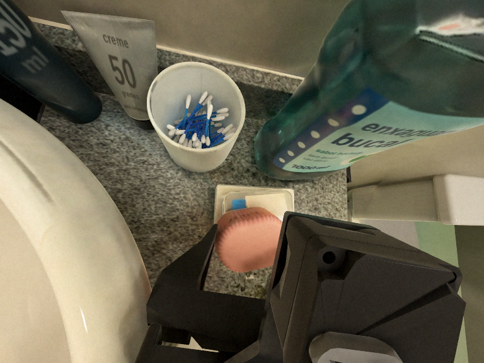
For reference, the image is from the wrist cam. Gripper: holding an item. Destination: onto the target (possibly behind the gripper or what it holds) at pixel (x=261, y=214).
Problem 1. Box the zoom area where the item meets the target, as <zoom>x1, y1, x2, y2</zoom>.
<zoom>150, 100, 340, 290</zoom>
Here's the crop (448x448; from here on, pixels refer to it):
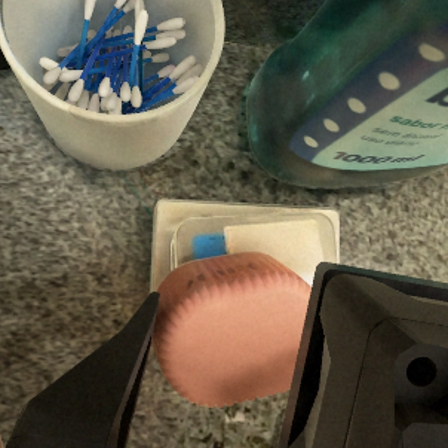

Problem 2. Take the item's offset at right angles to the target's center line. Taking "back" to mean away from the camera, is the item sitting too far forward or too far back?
too far forward

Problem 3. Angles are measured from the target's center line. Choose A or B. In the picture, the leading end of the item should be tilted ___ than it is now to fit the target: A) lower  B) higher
A

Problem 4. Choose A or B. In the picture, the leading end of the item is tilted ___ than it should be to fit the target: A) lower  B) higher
B

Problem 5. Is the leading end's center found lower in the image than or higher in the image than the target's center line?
lower

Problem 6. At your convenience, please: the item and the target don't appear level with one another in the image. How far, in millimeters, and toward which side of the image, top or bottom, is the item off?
Toward the bottom, 21 mm

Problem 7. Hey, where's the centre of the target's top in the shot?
(262, 269)

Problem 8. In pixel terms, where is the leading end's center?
(224, 310)

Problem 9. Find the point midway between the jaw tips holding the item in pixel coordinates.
(240, 318)

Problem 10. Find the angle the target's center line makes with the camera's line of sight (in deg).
17 degrees

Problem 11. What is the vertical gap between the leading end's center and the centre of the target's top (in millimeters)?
4 mm

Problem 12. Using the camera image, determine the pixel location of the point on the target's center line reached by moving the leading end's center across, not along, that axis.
(264, 269)

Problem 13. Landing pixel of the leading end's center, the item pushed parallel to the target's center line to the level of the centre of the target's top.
(222, 309)

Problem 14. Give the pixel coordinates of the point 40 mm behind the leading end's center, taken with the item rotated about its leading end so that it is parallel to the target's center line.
(249, 320)
